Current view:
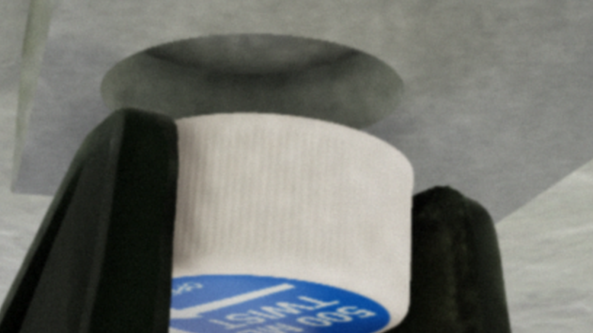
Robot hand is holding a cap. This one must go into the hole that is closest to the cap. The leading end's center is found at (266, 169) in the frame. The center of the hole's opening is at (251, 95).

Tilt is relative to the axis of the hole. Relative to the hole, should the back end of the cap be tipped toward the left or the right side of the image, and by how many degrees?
Toward the right side, 3 degrees
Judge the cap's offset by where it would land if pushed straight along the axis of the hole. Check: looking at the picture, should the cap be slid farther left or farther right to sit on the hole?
Farther left
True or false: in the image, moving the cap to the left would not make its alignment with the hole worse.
True
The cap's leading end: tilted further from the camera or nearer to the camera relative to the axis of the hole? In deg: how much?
further, 2°
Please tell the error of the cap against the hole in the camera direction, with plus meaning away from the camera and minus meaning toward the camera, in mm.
+2.8 mm
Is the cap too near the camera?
No
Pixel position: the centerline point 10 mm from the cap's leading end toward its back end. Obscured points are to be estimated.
(261, 263)
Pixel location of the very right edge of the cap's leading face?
(412, 178)
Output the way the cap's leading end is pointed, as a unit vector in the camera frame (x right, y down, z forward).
[0.08, -0.89, 0.45]
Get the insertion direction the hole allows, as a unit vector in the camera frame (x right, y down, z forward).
[0.02, -0.91, 0.42]
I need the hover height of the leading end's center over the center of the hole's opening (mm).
7.0 mm
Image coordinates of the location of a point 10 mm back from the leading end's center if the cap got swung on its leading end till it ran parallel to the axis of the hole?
(267, 265)
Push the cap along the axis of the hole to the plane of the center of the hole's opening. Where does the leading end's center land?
(266, 105)
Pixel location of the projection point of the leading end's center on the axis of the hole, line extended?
(251, 160)
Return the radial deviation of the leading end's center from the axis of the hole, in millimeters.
3.2 mm
